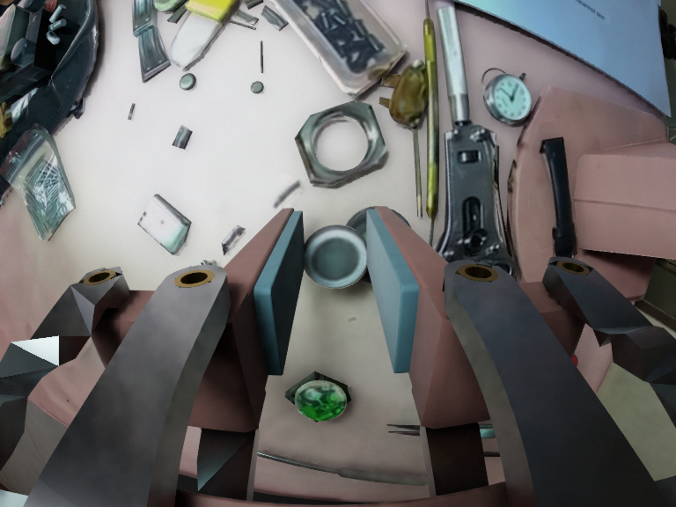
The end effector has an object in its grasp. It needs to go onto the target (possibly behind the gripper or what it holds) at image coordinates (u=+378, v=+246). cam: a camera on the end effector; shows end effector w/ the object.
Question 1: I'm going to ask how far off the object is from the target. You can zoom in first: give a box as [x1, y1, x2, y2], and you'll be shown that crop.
[200, 140, 460, 400]
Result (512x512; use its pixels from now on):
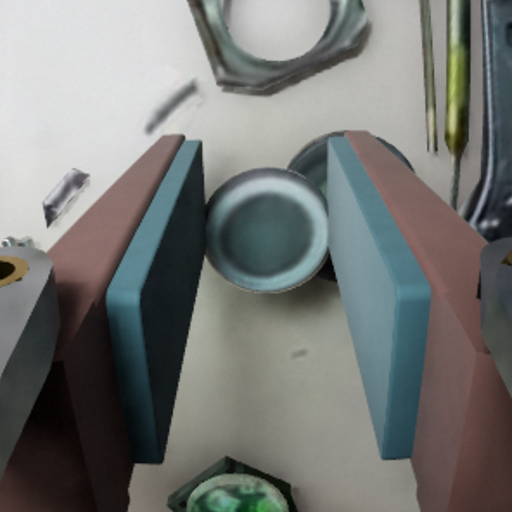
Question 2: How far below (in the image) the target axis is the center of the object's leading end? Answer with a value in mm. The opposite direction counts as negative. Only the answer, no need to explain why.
-0.6
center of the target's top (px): (350, 210)
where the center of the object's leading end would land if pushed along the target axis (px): (266, 207)
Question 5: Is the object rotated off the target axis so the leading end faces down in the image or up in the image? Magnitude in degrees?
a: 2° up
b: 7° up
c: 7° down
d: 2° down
b
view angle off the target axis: 14°
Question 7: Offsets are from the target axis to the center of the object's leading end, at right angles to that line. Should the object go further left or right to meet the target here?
right
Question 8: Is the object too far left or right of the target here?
left
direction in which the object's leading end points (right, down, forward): [-0.02, -0.34, 0.94]
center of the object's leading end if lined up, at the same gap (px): (364, 232)
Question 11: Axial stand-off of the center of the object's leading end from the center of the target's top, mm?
Can't tell exactly when looking along the axis: probably 18 to 32 mm. A side view would help.
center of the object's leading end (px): (267, 229)
